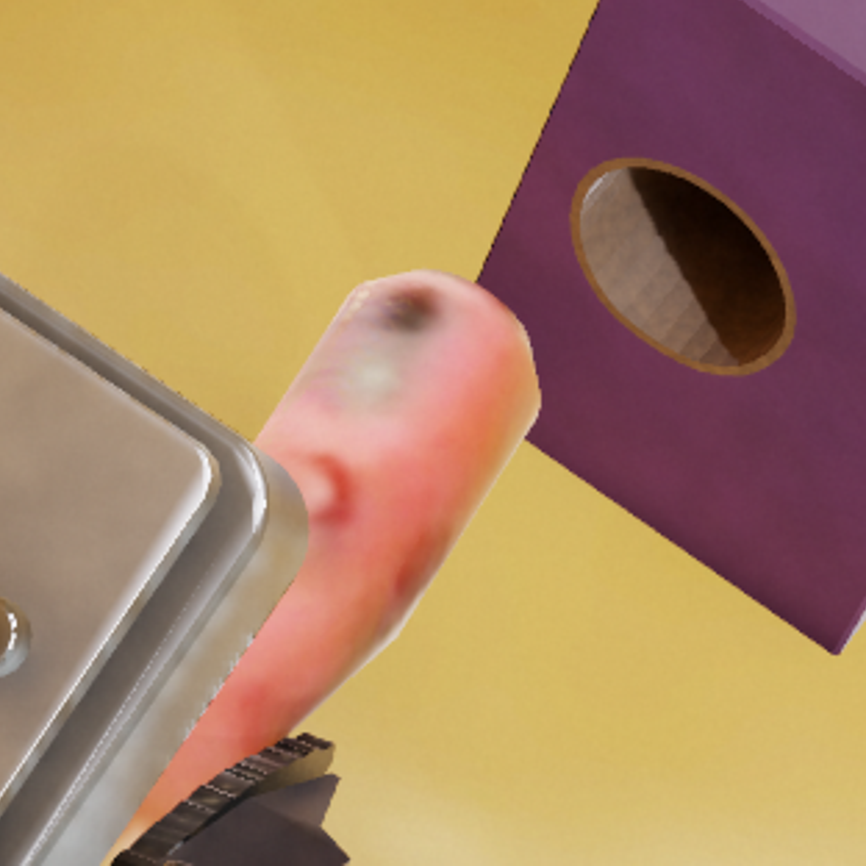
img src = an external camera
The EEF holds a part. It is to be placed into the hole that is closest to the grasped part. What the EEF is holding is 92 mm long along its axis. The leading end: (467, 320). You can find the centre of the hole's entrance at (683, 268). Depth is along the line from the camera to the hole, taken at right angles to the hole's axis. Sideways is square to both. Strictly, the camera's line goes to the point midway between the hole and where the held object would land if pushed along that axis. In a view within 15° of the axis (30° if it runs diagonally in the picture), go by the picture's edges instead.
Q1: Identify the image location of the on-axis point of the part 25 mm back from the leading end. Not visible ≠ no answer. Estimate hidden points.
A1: (338, 514)
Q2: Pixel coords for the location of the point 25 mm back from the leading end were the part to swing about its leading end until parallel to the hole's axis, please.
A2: (326, 486)
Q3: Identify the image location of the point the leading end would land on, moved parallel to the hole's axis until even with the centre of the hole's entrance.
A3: (559, 212)
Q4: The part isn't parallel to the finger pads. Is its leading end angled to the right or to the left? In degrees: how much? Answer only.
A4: 2° left
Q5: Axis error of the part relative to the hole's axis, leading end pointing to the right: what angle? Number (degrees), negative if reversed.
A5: -6
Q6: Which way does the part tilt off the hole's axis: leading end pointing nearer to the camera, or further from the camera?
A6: nearer
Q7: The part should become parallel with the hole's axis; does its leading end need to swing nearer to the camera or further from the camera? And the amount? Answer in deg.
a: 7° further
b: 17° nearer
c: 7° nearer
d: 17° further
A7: a
